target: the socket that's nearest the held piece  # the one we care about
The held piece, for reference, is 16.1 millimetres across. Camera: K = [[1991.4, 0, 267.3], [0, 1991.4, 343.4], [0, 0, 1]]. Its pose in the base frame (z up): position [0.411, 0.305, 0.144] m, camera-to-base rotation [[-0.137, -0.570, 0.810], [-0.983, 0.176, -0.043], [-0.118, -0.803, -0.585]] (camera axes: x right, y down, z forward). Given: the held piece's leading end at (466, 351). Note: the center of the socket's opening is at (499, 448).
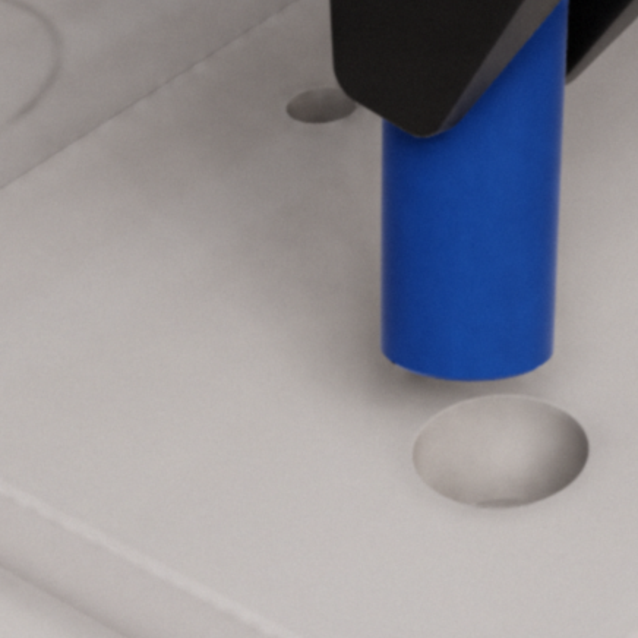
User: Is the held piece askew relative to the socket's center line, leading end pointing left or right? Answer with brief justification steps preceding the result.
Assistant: Leading end at (466, 351)
20 mm back along its center line: (471, 143)
If it were straight, that would be at (452, 168)
The difference has a component of 20.4 px right
At about 11.34 px/mm, that's 20.4 / 11.34 = 1.8 mm
Its top leans asin(1.8 / 20) = 5° that way, so its leading end points left
=> left
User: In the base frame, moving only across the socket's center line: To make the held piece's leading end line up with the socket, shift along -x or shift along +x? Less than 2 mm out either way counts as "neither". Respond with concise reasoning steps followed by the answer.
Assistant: Move right ≈ 2.5 mm, along [-0.18, -0.98, 0.00]
Move to the far side ≈ 0.2 mm, along [0.98, -0.18, 0.00]
x: 2.5 × -0.18 + 0.2 × 0.98 = -0.3 mm
=> neither
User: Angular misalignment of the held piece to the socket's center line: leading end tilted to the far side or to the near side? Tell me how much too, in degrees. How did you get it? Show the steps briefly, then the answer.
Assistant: If it were straight, the held piece would be seen about 53° from end-on
It's seen about 69° from end-on
Its top leans 69 - 53 = 16° to the far side, so its leading end points to the near side
=> near side, 16 degrees
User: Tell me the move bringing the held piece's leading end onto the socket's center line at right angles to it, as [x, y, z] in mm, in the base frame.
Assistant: [-0.3, -2.5, 0.0]
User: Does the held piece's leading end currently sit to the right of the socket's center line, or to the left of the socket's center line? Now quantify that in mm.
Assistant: left, 2.5 mm
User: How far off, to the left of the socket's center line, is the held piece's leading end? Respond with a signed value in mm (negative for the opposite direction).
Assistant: 2.5
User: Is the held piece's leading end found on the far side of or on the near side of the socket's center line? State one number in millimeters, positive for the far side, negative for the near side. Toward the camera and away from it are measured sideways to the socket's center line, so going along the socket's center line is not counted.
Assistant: -0.2
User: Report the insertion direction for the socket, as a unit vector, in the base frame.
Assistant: [0.00, 0.00, -1.00]
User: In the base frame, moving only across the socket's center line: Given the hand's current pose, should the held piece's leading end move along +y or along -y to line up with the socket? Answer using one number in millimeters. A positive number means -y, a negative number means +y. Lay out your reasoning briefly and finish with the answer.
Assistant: Move right ≈ 2.5 mm, along [-0.18, -0.98, 0.00]
Move to the far side ≈ 0.2 mm, along [0.98, -0.18, 0.00]
y: 2.5 × -0.98 + 0.2 × -0.18 = -2.5 mm
=> 2.5
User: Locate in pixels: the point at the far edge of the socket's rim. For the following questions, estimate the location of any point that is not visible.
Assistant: (495, 394)
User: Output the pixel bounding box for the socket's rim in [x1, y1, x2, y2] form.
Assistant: [414, 395, 586, 504]
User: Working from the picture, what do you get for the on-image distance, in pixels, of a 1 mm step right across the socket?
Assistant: 10.4
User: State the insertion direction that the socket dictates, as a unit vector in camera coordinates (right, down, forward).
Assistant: [0.12, 0.80, 0.58]
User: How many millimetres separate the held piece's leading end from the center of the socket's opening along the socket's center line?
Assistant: 12.1 mm
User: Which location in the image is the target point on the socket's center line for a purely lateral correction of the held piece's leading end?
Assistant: (493, 348)
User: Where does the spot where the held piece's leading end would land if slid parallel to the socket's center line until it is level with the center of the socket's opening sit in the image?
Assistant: (473, 451)
